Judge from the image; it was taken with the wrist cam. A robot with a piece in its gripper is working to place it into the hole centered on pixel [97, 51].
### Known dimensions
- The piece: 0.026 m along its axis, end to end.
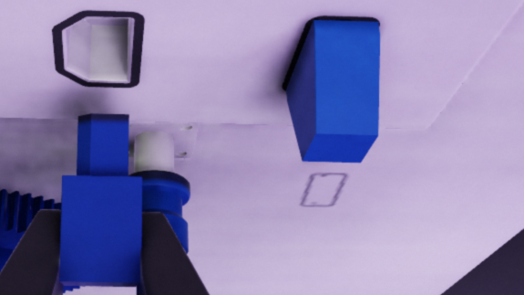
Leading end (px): (103, 125)
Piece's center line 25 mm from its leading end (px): (99, 278)
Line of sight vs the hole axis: 58°
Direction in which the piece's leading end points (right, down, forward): [0.02, -0.98, 0.21]
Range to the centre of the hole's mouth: 13.8 cm
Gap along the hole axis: 8.4 mm
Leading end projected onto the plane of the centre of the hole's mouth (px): (104, 81)
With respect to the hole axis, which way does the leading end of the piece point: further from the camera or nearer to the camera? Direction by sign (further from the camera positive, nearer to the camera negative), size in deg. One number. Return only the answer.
-15
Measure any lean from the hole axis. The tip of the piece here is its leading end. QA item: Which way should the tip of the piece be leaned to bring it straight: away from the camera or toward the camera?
The tip should be leaned 15° away from the camera.
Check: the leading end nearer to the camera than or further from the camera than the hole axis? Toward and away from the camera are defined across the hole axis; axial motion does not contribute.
Further
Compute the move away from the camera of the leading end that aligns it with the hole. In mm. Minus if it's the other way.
-9.5
